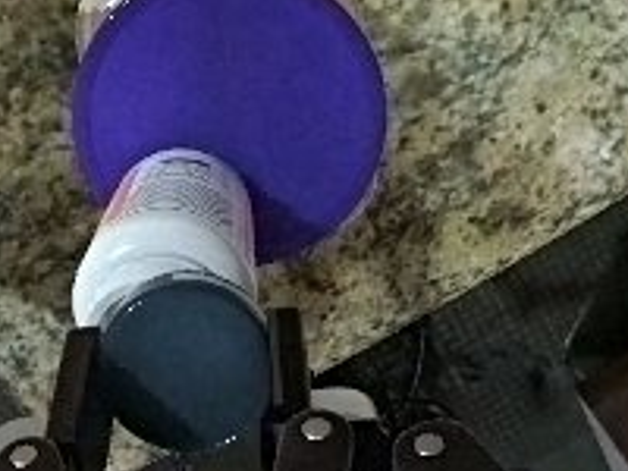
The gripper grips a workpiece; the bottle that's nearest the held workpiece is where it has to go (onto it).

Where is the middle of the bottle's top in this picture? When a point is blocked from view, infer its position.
[156, 348]
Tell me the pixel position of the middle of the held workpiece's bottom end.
[190, 352]
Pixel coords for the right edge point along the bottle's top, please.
[230, 359]
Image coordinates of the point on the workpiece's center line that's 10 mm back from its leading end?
[186, 368]
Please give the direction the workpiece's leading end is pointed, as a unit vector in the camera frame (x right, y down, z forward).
[-0.02, -0.20, 0.98]
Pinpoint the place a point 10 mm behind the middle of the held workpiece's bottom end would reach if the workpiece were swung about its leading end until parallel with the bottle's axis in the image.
[188, 374]
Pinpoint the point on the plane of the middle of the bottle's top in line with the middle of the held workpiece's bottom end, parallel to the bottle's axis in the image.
[192, 332]
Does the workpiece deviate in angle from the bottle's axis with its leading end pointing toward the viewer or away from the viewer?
away
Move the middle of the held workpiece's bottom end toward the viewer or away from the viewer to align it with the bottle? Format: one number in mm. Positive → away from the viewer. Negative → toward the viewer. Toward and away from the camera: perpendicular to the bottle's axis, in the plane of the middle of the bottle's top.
6
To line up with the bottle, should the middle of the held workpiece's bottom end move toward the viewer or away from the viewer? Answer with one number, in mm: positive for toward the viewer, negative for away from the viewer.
-6
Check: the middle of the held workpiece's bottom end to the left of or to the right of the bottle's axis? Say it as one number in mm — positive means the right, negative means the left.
8
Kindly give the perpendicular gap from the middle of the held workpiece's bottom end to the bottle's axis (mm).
10 mm
